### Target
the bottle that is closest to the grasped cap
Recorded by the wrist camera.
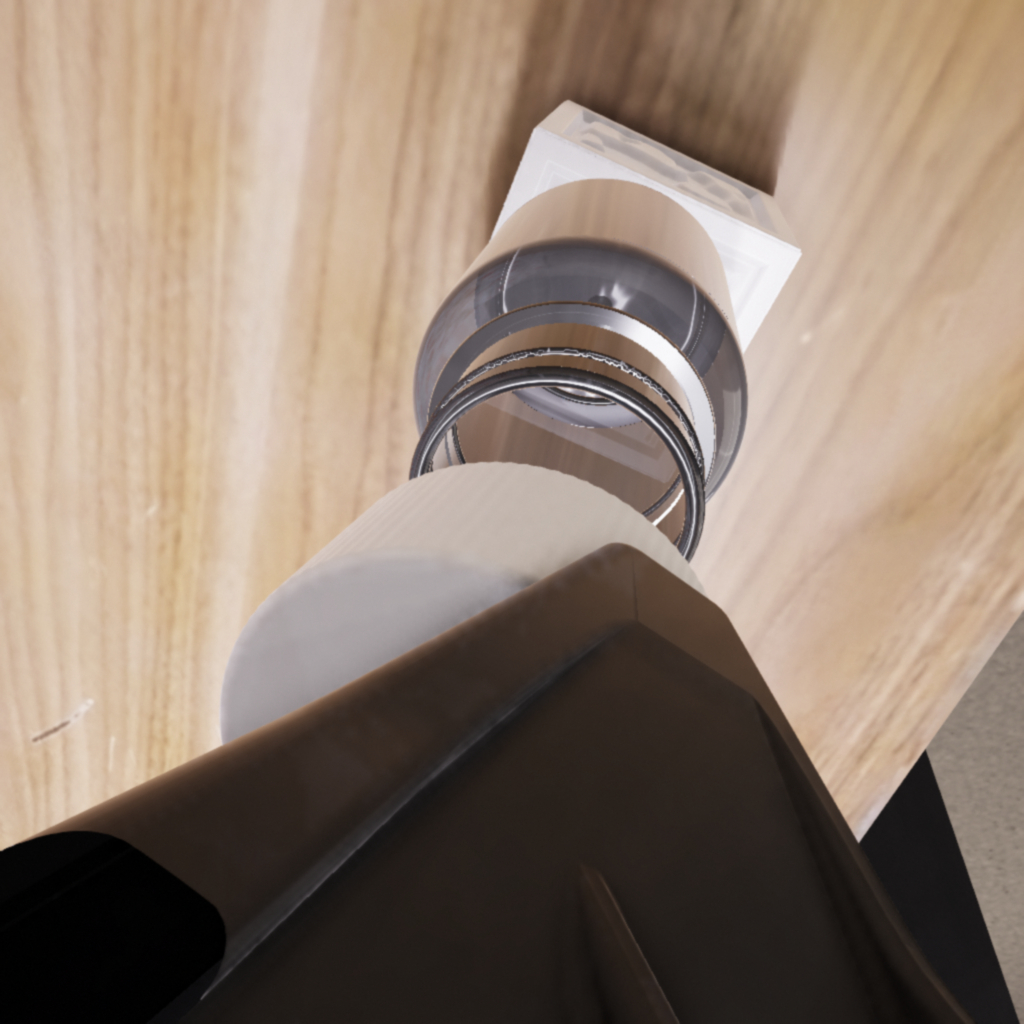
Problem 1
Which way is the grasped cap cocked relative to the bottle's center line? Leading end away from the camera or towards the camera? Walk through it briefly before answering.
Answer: Leading end at [514, 658]
10 mm back along its center line: [479, 721]
If it were straight, that would be at [495, 735]
The difference has a component of 8.9 px towards the camera
At about 9.24 px/mm, that's 8.9 / 9.24 = 1.0 mm
Its rear end leans asin(1.0 / 10) = 6° that way, so its leading end points away from the camera
Final answer: away

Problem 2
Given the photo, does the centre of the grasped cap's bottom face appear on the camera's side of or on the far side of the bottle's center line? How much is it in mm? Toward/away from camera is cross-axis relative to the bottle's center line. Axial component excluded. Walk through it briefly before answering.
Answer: Leading end at [514, 658], bottle at [552, 512]
Gap along the axis ≈ 22.9 mm
Pushed straight on, it lands at [544, 530]
Its miss has a component of 19.2 px away from the camera
Scale that way ≈ 7.76 px/mm
Offset = 19.2 / 7.76 = 2.5 mm
Final answer: 2.5 mm to the far side

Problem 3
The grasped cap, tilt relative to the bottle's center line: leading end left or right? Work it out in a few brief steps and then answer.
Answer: Leading end at [514, 658]
10 mm back along its center line: [479, 721]
If it were straight, that would be at [495, 735]
The difference has a component of 18.6 px left
At about 12.48 px/mm, that's 18.6 / 12.48 = 1.5 mm
Its rear end leans asin(1.5 / 10) = 9° that way, so its leading end points right
Final answer: right

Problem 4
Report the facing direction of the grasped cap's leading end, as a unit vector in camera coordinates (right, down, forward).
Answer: [0.28, -0.36, 0.89]

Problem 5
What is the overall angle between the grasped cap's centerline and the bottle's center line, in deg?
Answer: 10
